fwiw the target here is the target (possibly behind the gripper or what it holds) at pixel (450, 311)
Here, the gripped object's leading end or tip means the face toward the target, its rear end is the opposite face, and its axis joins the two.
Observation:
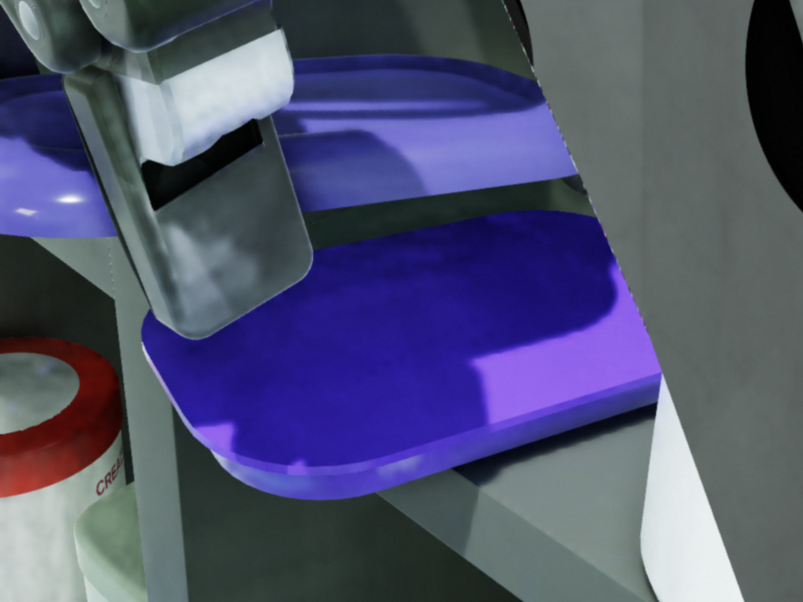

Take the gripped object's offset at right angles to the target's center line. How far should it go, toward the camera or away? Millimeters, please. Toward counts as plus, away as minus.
-6.7 mm
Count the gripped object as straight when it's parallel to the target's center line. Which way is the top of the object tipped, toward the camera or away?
away
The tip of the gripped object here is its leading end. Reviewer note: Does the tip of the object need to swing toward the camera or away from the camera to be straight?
The tip needs to swing 6° away from the camera.
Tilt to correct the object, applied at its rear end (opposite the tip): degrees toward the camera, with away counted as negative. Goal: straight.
6°
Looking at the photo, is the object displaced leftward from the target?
Yes
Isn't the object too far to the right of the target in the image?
No
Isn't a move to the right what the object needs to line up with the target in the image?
Yes
